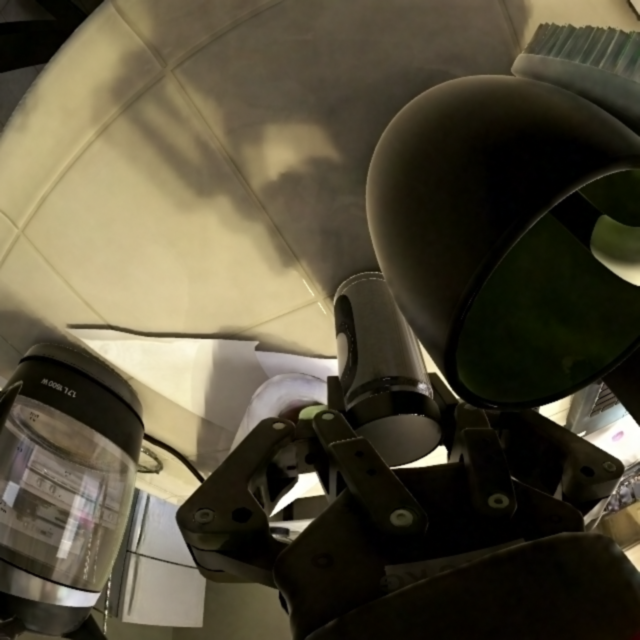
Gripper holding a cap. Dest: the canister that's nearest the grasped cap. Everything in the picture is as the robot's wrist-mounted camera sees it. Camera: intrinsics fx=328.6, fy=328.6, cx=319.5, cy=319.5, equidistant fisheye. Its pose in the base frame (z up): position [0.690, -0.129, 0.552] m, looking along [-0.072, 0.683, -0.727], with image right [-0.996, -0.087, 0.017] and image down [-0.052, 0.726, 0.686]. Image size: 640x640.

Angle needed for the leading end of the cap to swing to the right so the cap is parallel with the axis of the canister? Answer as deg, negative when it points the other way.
1

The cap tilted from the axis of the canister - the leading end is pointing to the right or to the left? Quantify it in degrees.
left, 1°

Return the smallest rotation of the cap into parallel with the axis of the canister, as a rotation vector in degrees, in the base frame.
[-6, -1, 0]

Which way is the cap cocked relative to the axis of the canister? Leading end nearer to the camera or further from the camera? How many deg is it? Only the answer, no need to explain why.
further, 7°

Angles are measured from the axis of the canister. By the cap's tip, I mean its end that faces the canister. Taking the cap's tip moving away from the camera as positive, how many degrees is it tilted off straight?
7°

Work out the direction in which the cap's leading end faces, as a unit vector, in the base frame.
[-0.02, 0.11, -0.99]

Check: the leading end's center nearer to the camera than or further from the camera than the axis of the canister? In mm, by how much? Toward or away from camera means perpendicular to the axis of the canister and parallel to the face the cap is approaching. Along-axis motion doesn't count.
0.0 mm

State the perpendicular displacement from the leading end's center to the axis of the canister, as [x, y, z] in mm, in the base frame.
[-0.1, -0.1, 0.0]

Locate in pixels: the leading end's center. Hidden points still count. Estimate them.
(390, 422)

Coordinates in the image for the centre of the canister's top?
(388, 409)

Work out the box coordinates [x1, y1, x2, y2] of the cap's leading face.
[340, 389, 438, 448]

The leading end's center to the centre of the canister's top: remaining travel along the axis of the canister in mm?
6.9 mm

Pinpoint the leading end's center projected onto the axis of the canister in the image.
(390, 422)

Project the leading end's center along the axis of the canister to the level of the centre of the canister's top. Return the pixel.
(388, 409)
